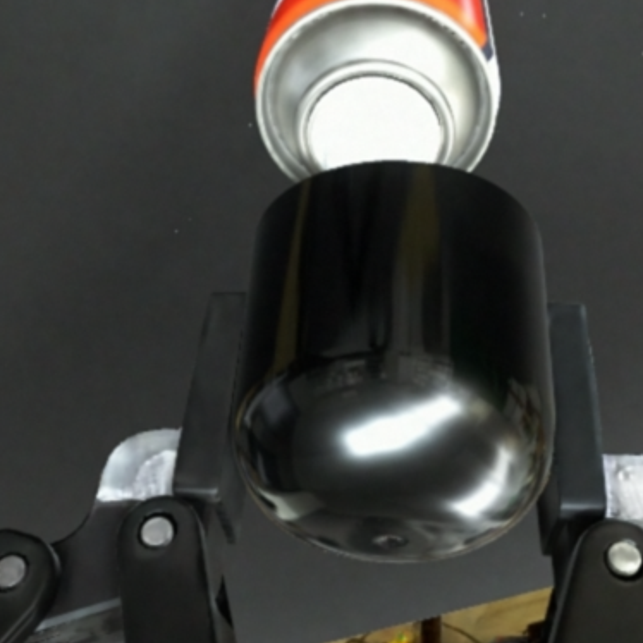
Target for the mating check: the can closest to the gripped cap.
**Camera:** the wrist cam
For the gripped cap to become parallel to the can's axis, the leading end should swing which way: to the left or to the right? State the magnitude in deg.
1 degree right
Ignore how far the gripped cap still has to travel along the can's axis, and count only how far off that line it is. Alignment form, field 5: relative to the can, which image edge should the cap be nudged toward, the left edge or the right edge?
Left edge
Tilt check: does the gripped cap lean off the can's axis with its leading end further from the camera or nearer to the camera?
Nearer
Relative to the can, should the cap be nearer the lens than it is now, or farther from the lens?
Nearer
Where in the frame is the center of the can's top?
(370, 176)
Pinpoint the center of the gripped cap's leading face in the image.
(395, 258)
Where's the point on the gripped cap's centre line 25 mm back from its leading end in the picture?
(393, 377)
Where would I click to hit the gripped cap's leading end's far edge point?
(389, 334)
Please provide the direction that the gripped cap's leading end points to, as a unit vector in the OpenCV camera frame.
[0.05, -0.80, 0.60]
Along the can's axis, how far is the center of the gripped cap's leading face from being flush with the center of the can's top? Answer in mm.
11.1 mm
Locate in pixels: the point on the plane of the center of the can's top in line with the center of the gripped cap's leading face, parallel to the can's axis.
(396, 222)
